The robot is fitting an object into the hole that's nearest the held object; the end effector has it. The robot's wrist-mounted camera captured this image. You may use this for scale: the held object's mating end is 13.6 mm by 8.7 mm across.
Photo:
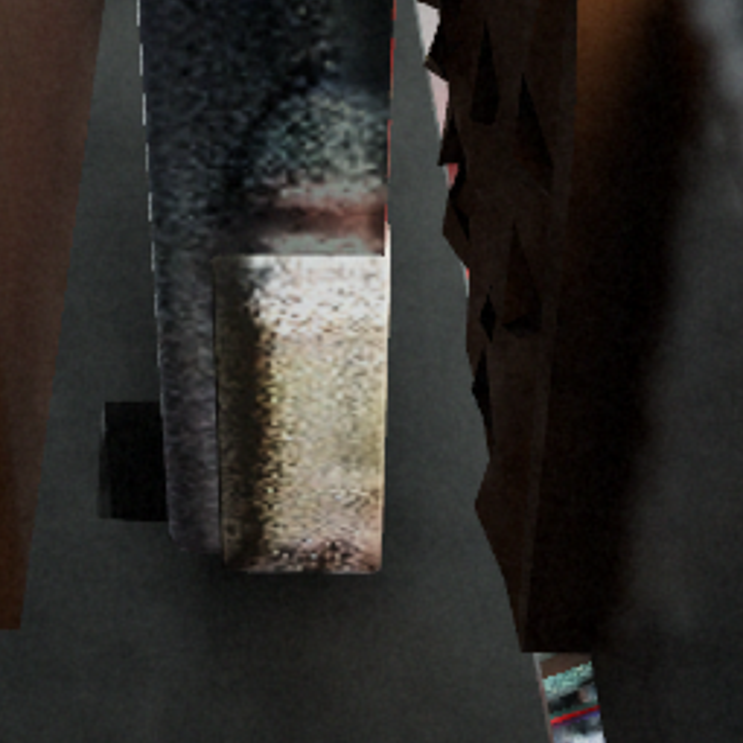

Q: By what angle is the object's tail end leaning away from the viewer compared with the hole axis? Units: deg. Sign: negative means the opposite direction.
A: 0.4
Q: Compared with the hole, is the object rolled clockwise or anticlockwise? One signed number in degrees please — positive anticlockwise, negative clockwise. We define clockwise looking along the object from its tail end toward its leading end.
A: -2.1
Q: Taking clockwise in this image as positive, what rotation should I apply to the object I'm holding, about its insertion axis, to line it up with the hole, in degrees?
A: -2.1°
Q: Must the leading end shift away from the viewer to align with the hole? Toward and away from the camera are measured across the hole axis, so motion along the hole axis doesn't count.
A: Yes
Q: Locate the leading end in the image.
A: (277, 519)
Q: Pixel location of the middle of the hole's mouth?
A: (203, 458)
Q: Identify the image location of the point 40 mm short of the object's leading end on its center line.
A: (272, 50)
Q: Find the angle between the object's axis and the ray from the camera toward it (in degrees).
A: 35.7°
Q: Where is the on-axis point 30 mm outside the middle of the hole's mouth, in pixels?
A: (190, 132)
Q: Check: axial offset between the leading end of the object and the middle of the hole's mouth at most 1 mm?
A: Yes
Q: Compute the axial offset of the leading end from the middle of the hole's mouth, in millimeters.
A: 0.6 mm
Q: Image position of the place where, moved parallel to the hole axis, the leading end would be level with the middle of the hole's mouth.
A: (277, 526)
